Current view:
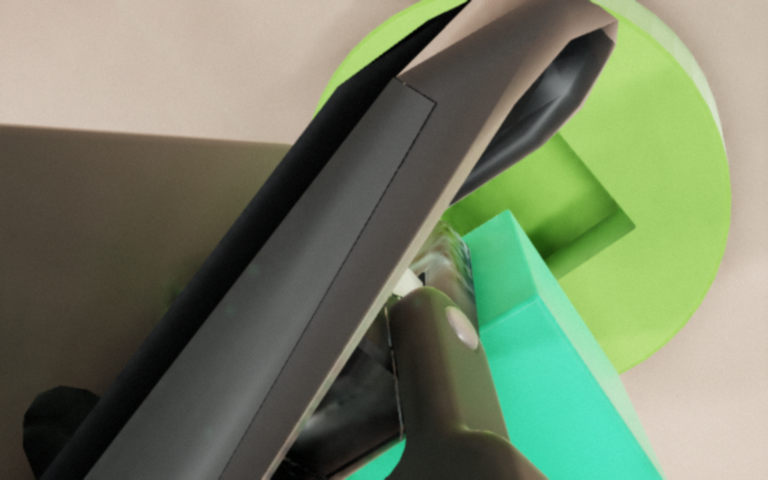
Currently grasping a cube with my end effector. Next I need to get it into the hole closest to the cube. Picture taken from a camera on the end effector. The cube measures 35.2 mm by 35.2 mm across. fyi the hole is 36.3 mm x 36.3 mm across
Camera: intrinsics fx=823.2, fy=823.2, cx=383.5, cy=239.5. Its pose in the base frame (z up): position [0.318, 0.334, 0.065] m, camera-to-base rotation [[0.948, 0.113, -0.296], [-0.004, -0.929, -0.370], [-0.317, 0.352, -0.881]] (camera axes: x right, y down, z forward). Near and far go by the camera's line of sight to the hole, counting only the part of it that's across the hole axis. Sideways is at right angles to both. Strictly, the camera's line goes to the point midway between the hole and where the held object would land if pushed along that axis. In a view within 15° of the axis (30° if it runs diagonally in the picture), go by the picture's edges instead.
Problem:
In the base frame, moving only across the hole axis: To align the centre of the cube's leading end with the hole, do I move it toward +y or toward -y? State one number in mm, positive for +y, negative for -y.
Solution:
+15
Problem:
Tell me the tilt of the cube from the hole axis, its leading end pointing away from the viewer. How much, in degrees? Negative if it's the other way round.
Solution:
+9
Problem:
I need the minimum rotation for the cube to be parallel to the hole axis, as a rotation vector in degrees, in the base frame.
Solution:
[2, -16, 0]
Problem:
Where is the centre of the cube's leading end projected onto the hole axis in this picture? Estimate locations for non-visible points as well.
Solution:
(466, 262)
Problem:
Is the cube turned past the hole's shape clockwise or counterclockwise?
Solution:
clockwise
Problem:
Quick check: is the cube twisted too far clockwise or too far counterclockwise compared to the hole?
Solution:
clockwise
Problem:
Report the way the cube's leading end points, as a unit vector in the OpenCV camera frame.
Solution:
[0.04, -0.33, 0.94]
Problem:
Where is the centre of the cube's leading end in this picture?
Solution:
(473, 345)
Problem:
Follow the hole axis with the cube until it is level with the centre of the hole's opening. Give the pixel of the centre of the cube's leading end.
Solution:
(504, 281)
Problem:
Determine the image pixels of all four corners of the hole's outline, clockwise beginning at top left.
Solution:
(372, 190), (510, 74), (637, 227), (488, 326)
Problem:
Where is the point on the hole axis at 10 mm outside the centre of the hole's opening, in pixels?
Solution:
(488, 225)
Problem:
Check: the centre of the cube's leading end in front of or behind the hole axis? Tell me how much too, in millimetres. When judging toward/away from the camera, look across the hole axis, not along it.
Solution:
Behind, 13 mm
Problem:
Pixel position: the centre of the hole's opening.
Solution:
(498, 208)
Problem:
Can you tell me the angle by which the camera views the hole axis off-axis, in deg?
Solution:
22°
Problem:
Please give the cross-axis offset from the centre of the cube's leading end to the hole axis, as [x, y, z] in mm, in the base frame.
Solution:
[-1.9, 15.1, 0.0]
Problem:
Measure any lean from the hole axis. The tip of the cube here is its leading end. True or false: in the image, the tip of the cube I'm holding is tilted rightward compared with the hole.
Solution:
False
